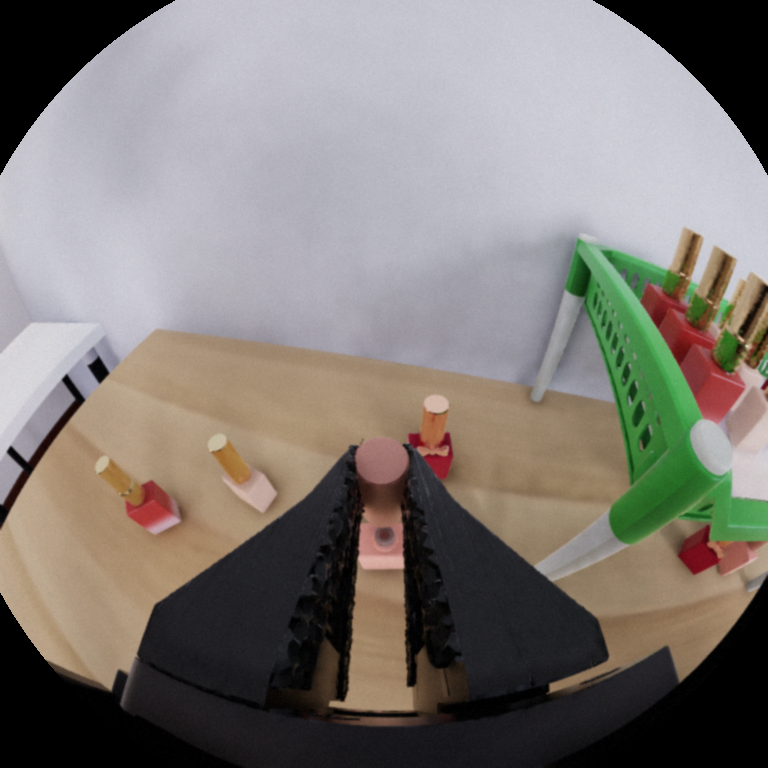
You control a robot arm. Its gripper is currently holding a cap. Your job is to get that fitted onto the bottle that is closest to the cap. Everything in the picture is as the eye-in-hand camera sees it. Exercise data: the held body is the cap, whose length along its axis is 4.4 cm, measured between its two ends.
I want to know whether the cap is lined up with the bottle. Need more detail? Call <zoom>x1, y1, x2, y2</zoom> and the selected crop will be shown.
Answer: <zoom>300, 440, 450, 590</zoom>
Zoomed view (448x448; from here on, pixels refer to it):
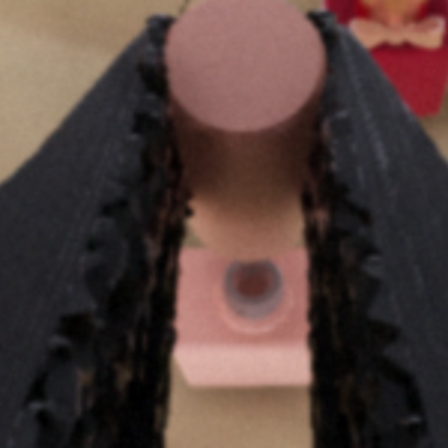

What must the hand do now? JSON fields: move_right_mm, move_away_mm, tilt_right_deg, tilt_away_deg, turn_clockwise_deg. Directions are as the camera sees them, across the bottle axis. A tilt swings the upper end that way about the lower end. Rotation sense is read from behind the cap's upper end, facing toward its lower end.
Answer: {"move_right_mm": -0.7, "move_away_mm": 3.2, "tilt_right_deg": 0, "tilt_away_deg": 6, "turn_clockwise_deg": 0}

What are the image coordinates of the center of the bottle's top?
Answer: (252, 279)

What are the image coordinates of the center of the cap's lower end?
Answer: (249, 200)

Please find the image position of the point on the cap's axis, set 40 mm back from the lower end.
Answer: (243, 77)

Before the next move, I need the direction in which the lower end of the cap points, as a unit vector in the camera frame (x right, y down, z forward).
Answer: [0.01, 0.65, 0.76]

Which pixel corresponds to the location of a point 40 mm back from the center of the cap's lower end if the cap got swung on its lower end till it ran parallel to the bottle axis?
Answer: (237, 40)

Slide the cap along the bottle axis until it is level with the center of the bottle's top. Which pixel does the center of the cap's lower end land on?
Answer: (257, 295)
